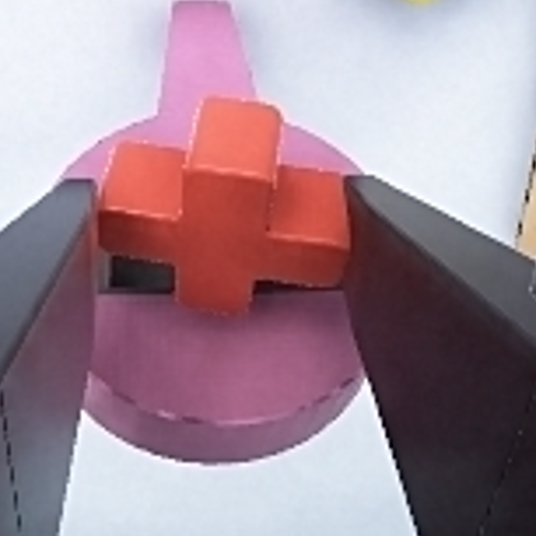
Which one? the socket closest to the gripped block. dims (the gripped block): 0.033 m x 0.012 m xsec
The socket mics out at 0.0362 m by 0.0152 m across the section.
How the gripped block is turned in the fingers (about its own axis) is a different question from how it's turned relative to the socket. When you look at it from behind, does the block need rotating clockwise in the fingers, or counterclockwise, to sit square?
counterclockwise
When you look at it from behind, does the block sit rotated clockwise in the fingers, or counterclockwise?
clockwise
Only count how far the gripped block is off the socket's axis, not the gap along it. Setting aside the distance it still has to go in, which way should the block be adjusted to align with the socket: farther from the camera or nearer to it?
Farther
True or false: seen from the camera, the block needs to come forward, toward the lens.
False
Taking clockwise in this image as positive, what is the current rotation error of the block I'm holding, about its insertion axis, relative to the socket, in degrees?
+12°
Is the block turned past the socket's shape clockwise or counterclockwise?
clockwise
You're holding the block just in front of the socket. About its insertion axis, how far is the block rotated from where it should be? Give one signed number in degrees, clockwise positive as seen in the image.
+12°
